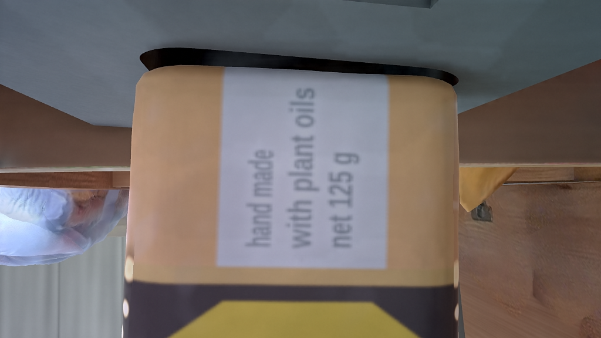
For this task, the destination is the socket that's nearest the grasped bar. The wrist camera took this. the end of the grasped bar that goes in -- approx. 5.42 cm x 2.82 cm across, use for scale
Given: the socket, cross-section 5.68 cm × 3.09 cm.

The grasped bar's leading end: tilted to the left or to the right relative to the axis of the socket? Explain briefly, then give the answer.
Leading end at (298, 80)
30 mm back along its center line: (293, 249)
If it were straight, that would be at (289, 249)
The difference has a component of 4.6 px to the right
At about 5.7 px/mm, that's 4.6 / 5.7 = 0.8 mm
Its rear end leans asin(0.8 / 30) = 2° that way, so its leading end points to the left
Answer: Left
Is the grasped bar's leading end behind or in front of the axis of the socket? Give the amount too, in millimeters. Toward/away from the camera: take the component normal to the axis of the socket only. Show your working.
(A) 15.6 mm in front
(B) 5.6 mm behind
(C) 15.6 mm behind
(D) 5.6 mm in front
Leading end at (298, 80), socket at (299, 80)
Gap along the axis ≈ 1.4 mm
Pushed straight in, it lands at (298, 72)
Its miss has a component of 7.5 px toward the viewer
Scale that way ≈ 1.35 px/mm
Offset = 7.5 / 1.35 = 5.6 mm
Answer: D
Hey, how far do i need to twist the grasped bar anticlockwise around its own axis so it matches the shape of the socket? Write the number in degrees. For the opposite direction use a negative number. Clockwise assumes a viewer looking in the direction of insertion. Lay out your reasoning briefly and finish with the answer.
Across its leading end, its midline runs from (156, 75) to (435, 86)
Matched to the socket, that would run from (154, 73) to (432, 87)
So it's rolled about 3° anticlockwise
Answer: -3
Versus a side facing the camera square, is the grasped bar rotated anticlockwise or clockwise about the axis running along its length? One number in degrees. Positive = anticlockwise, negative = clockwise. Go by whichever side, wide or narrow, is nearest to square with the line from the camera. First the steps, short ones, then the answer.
Across its leading end, its midline runs from (156, 75) to (435, 86)
Square to the camera, that would run from (158, 76) to (437, 84)
So it's rolled about 3° clockwise
Answer: -3
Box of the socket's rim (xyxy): [140, 47, 458, 103]
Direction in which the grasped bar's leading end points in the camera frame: [0.02, -1.00, 0.06]
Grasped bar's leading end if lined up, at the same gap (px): (299, 87)
